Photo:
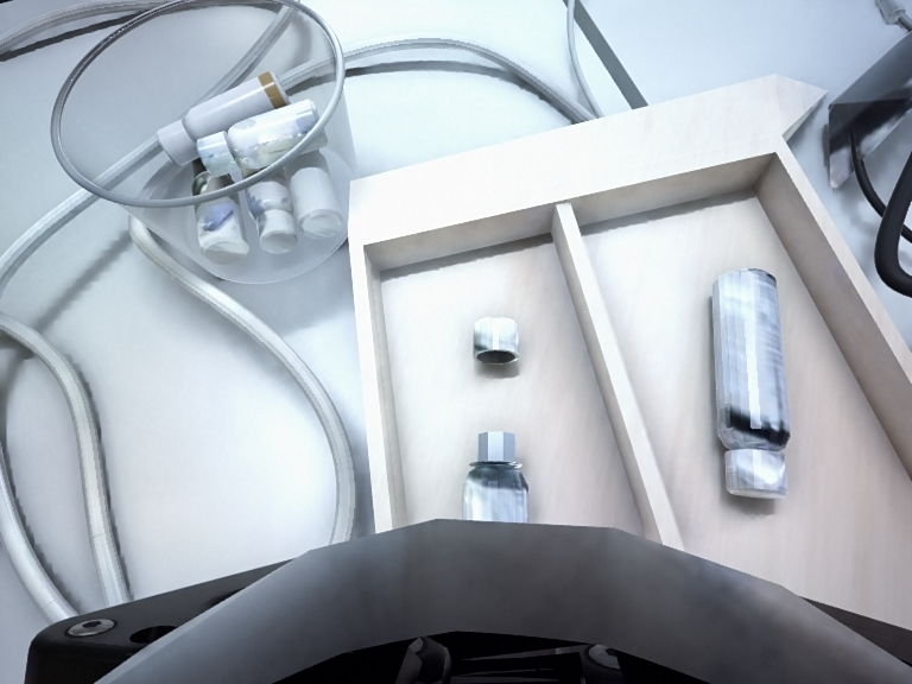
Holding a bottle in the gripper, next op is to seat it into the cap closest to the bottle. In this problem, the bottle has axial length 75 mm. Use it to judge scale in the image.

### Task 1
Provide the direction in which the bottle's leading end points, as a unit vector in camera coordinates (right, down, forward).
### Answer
[0.02, -0.92, 0.38]

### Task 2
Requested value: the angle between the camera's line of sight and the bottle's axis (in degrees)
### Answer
78°

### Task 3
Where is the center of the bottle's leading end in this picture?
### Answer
[496, 435]

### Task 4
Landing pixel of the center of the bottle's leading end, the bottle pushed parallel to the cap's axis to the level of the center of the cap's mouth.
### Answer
[496, 348]

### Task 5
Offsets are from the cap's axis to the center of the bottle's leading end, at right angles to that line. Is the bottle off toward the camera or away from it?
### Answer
toward

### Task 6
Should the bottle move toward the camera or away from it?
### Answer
away

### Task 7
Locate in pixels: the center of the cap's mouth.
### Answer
[496, 357]

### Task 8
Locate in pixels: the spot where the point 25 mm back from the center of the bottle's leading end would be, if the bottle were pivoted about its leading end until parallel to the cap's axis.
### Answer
[497, 512]
